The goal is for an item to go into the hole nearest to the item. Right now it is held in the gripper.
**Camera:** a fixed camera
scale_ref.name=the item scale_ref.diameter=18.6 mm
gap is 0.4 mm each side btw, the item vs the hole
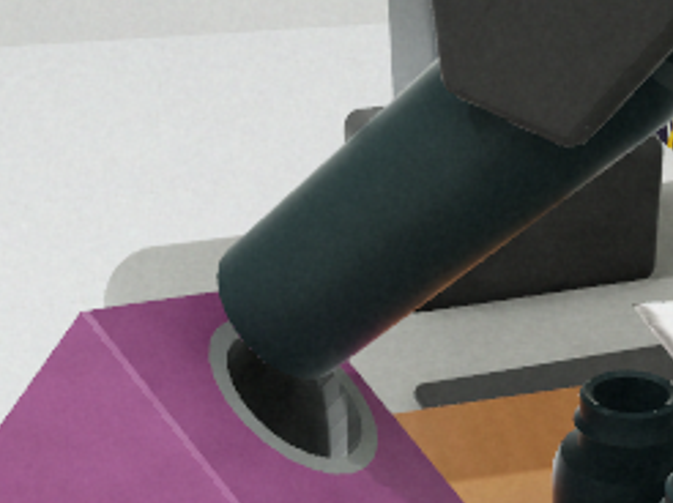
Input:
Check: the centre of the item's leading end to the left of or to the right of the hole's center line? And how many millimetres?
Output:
8 mm left
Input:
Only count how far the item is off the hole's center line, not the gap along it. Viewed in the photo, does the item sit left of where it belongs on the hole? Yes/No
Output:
Yes
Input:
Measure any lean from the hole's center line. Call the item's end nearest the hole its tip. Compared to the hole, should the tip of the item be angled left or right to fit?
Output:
Right.
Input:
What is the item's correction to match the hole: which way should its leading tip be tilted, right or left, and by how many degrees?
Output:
Right, 8.6 degrees
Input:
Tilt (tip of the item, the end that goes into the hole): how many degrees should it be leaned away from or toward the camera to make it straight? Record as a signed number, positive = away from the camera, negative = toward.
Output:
-8.8°
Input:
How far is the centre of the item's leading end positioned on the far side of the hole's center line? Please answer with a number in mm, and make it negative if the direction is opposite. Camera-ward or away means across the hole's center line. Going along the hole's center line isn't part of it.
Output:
3
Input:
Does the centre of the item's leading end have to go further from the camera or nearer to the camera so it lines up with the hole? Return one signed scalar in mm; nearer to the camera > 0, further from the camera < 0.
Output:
3
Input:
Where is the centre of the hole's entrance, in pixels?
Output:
(296, 394)
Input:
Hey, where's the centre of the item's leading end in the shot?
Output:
(279, 312)
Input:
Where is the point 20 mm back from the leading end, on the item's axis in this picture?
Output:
(389, 222)
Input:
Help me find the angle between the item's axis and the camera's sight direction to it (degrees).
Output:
51.7
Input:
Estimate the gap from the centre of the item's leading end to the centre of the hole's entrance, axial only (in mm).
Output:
5
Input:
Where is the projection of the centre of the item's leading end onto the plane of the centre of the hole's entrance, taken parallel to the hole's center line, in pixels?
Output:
(256, 339)
